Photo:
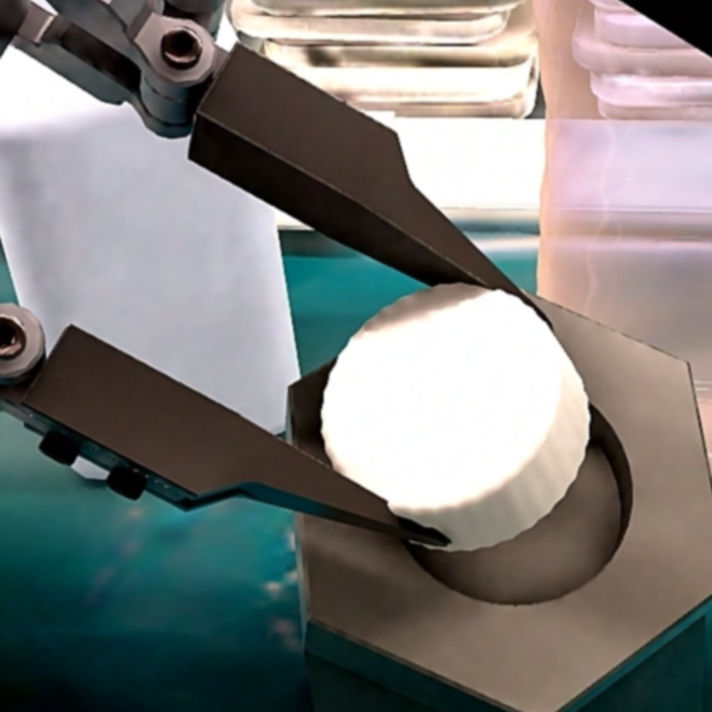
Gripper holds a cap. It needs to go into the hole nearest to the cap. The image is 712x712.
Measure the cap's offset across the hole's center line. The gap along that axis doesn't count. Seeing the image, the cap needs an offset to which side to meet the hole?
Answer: The right
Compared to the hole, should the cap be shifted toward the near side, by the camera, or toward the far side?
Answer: Toward the near side, 0.7 mm.
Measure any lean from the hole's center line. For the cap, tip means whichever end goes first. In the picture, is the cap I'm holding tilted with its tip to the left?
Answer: No
